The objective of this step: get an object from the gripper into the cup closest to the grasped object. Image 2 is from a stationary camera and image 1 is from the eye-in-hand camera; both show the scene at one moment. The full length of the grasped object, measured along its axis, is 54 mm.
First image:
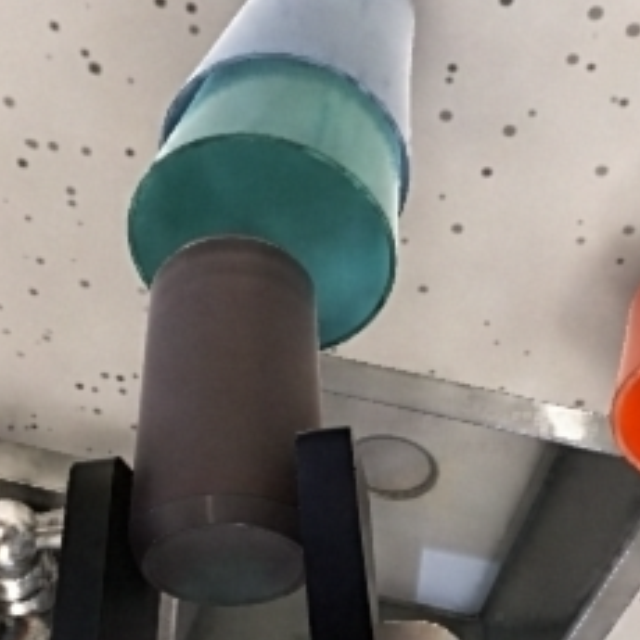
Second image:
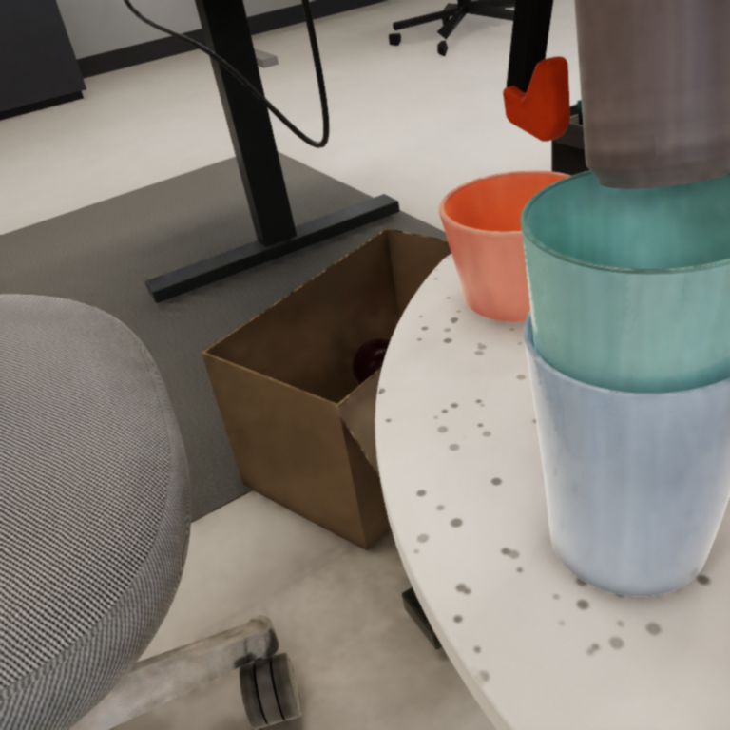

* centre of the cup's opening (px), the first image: (259, 253)
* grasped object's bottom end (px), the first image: (233, 282)
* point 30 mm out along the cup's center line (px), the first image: (219, 372)
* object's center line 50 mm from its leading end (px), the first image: (227, 543)
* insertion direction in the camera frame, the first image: [0.20, -0.69, 0.69]
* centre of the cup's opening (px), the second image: (648, 211)
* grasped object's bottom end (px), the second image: (666, 174)
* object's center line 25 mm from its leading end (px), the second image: (661, 26)
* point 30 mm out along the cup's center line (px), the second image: (659, 46)
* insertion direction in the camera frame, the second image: [0.15, 0.82, 0.56]
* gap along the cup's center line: 7.9 mm
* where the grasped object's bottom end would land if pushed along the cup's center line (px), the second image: (662, 214)
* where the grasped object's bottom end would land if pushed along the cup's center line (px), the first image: (243, 254)
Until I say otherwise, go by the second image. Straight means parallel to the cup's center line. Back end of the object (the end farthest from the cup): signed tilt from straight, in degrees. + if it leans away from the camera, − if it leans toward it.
12°
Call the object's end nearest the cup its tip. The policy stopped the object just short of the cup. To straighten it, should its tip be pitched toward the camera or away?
Its tip should be pitched away from the camera.
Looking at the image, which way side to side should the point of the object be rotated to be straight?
Left
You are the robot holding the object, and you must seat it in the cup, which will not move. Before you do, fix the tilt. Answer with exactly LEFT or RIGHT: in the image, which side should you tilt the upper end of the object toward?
RIGHT
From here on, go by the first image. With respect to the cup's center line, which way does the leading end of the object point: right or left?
left
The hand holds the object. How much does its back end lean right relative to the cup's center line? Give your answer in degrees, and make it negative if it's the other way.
13
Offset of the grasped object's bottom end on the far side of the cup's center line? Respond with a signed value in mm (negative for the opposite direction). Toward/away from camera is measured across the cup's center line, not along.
1.4
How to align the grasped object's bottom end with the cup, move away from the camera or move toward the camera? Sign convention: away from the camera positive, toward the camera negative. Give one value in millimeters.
-1.4
